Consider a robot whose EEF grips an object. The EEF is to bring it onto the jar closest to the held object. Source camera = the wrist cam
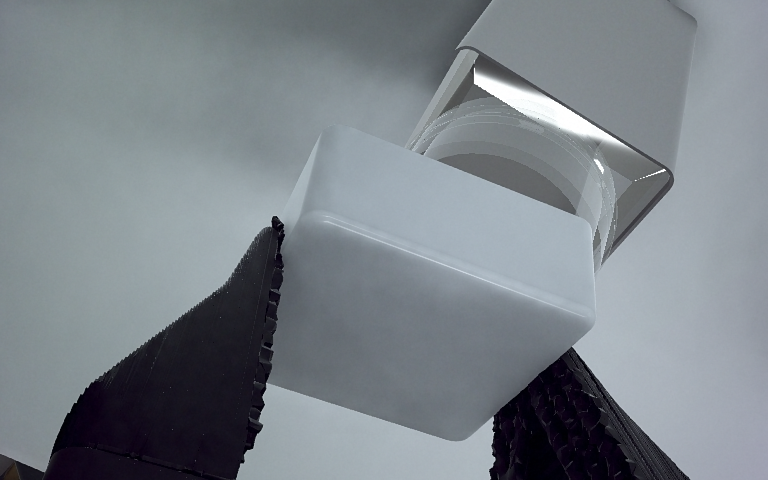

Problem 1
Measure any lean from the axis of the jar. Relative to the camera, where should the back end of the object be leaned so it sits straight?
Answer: Toward the camera
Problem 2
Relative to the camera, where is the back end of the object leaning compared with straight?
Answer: Away from the camera
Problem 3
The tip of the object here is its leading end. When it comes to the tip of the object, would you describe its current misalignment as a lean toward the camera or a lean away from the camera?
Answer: Toward
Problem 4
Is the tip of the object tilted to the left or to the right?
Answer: The tip is tilted to the left.
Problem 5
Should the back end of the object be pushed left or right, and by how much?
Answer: Left, 16°
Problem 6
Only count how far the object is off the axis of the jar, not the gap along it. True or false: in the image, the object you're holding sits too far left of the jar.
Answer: True
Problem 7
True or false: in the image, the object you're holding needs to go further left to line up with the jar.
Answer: False
